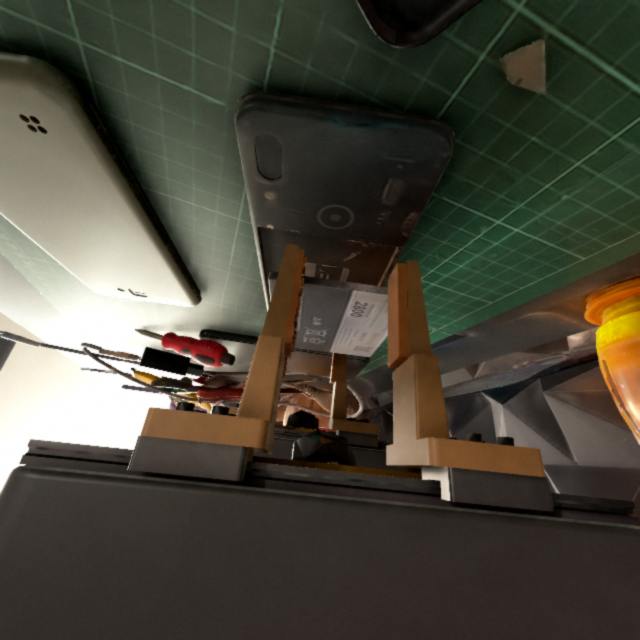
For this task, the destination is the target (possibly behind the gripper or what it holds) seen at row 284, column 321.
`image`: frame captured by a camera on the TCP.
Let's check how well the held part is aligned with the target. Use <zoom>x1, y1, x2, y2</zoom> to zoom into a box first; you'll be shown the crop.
<zoom>160, 150, 530, 520</zoom>
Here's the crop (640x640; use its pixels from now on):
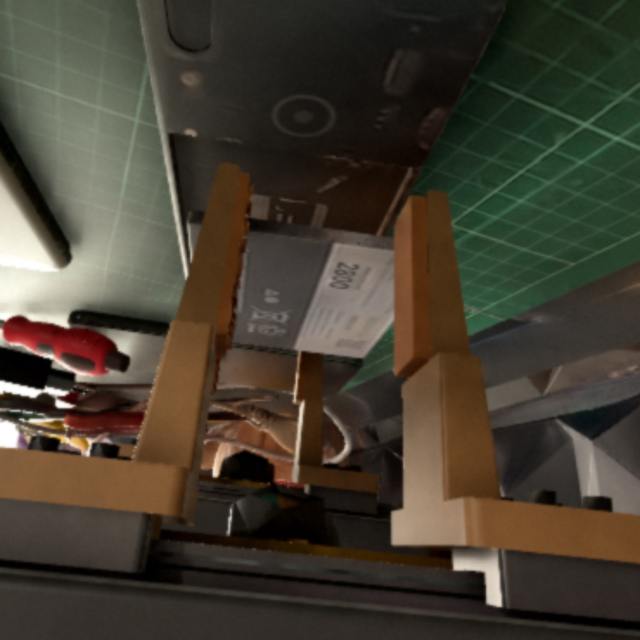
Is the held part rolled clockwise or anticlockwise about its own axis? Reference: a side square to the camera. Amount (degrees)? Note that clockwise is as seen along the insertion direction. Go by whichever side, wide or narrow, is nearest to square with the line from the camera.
Clockwise, 5 degrees
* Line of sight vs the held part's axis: 65 degrees
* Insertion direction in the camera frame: [0.11, -0.90, 0.41]
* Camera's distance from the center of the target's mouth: 17.2 cm
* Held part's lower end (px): [296, 295]
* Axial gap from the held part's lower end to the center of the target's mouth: 22.8 mm
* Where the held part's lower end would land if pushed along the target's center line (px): [303, 228]
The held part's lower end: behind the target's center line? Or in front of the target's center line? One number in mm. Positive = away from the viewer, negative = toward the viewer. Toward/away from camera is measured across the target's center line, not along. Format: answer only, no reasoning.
-4.4
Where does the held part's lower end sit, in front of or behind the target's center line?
In front
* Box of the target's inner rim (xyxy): [166, 131, 415, 297]
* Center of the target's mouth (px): [278, 232]
